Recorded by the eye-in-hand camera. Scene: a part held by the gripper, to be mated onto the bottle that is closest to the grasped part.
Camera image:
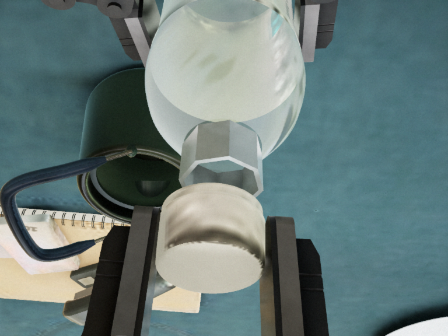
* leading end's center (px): (212, 213)
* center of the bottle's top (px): (221, 185)
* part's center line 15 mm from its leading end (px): (210, 257)
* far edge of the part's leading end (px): (211, 240)
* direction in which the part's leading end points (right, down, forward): [0.02, -0.77, 0.64]
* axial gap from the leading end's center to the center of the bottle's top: 8 mm
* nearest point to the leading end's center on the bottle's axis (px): (220, 205)
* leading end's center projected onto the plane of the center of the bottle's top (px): (213, 193)
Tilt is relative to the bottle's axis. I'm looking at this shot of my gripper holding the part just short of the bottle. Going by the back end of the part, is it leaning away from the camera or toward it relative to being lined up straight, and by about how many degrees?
Away from the camera, 3°
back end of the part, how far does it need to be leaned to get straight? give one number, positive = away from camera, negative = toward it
-3°
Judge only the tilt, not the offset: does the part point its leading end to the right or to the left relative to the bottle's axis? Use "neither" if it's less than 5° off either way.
neither
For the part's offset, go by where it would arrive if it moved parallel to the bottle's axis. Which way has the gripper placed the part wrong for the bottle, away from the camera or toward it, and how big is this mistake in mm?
Away from the camera, 4 mm.
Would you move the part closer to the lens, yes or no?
Yes
